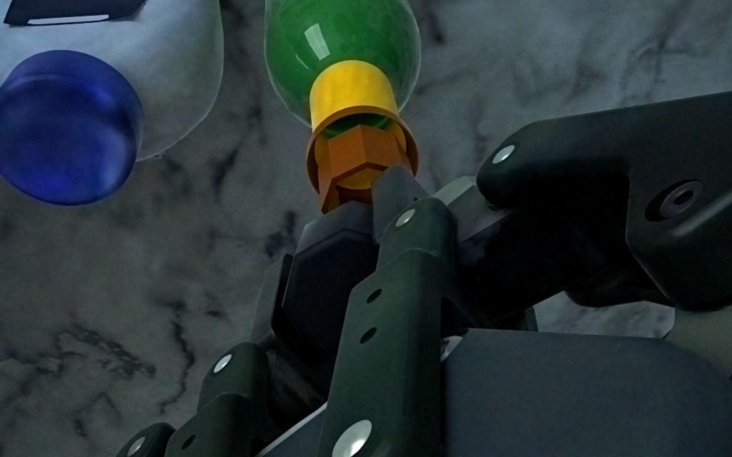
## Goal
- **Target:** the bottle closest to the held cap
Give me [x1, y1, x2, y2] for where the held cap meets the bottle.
[230, 60, 500, 330]
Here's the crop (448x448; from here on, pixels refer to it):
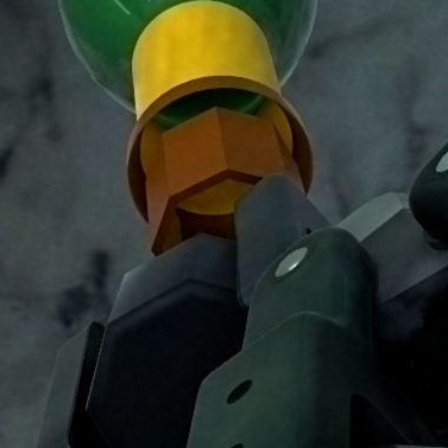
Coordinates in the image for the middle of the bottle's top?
(233, 240)
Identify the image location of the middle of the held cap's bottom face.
(215, 334)
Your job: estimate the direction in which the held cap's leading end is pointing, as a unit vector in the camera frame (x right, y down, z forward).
[0.04, -0.30, 0.95]
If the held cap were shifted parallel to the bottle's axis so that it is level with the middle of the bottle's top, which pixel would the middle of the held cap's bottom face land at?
(204, 254)
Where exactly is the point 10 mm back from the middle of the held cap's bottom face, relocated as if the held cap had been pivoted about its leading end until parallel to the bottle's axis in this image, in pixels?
(223, 383)
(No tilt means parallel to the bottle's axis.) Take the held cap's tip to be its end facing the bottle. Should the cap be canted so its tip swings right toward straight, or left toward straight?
Left
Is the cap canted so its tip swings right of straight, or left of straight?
Right
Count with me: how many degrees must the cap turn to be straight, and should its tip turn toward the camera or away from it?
17 degrees, toward the camera.
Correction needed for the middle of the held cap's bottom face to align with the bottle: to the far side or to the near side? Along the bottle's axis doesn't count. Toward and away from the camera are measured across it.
near side
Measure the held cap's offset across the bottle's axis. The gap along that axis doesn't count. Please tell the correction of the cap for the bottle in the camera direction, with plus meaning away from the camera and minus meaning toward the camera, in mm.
-1.4 mm
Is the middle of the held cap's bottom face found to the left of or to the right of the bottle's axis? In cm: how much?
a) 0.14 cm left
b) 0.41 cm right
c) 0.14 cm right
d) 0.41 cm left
d
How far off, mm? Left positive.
4.1 mm
